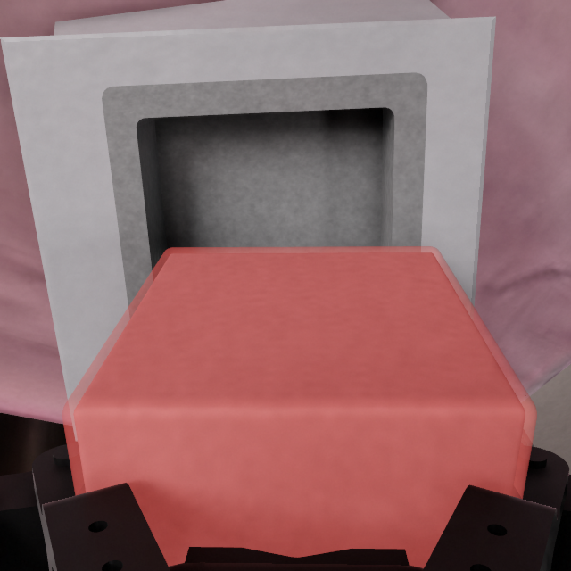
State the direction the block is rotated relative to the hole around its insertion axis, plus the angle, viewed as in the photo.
clockwise, 1.7°
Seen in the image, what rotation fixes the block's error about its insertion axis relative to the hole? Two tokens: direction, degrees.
anticlockwise 1.7
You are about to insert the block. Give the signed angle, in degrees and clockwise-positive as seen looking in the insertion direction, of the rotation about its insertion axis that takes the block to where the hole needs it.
-1.7°
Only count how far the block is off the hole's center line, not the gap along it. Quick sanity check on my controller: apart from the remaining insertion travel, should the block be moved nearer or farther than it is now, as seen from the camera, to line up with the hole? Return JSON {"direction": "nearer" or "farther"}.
{"direction": "nearer"}
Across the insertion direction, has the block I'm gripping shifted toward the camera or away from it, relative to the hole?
It has shifted away from the camera.
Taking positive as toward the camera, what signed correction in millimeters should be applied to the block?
+28.7 mm
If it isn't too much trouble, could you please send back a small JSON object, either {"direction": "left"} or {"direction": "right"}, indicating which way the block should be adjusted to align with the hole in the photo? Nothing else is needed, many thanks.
{"direction": "left"}
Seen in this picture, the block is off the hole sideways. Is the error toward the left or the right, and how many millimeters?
Toward the right, 10.2 mm
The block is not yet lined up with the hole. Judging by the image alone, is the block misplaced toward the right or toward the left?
Toward the right
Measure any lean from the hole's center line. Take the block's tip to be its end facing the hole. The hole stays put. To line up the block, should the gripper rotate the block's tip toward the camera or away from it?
Rotate the tip 3.1° away from the camera.
